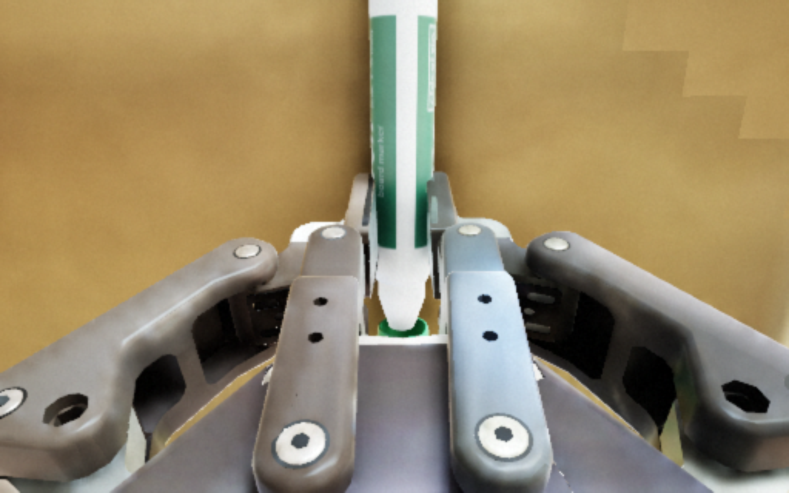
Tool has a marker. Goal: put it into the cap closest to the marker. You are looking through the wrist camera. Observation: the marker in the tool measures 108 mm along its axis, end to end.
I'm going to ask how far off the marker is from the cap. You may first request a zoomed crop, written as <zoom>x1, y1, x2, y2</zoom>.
<zoom>300, 190, 480, 370</zoom>
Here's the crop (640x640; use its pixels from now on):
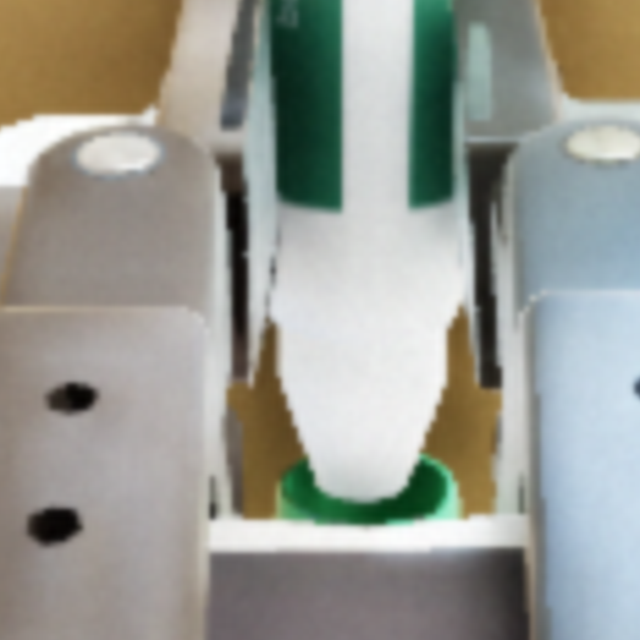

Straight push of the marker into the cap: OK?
Yes. It's lined up and straight, so slide it straight in.

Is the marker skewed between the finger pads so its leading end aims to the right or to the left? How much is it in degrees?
Left, 1°
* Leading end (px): (362,480)
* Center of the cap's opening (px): (367,484)
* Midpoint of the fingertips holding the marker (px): (361,48)
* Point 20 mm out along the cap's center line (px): (369,277)
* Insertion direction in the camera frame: [0.00, 0.95, 0.32]
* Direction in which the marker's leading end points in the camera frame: [0.00, 0.95, 0.31]

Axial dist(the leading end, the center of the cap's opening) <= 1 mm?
Yes
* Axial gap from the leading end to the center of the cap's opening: 0.3 mm
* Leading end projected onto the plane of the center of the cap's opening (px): (362,483)
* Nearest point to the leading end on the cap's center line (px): (367,481)
